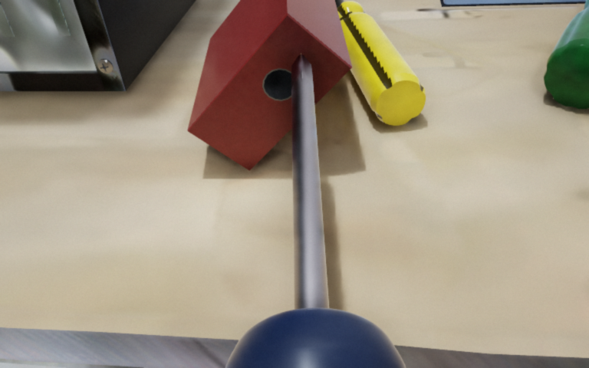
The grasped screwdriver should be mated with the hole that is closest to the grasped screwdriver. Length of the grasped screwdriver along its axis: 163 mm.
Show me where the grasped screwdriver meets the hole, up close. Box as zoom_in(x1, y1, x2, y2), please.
zoom_in(260, 0, 430, 170)
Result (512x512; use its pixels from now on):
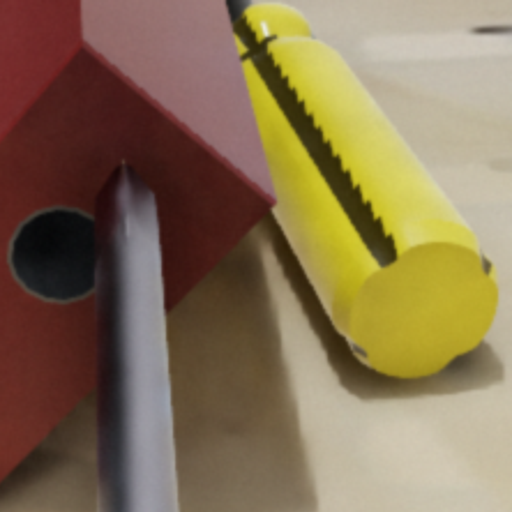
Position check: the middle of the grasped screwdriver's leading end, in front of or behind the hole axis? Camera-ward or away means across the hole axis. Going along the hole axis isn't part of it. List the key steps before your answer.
Leading end at [123, 166], hole at [61, 255]
Gap along the axis ≈ 0.9 mm
Pushed straight in, it lands at [123, 161]
Its miss has a component of 91.7 px toward the viewer
Scale that way ≈ 11.78 px/mm
Offset = 91.7 / 11.78 = 7.8 mm
So: In front
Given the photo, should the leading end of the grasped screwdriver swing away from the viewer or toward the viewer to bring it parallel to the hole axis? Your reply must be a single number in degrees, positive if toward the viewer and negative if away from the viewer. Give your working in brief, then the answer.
If it were straight, the grasped screwdriver would be seen about 25° from end-on
It's seen about 28° from end-on
Its back end leans 28 - 25 = 3° away from the viewer, so its leading end points toward the viewer
So: -3
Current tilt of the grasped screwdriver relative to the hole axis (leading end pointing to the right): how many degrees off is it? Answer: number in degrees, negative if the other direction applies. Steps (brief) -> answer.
Leading end at [123, 166]
30 mm back along its center line: [132, 404]
If it were straight, that would be at [142, 376]
The difference has a component of 10.5 px to the left
At about 16.3 px/mm, that's 10.5 / 16.3 = 0.6 mm
Its back end leans asin(0.6 / 30) = 1° that way, so its leading end points to the right
So: 1
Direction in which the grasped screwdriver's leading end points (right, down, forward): [-0.01, -0.68, 0.74]
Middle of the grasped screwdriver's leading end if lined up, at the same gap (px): [61, 261]
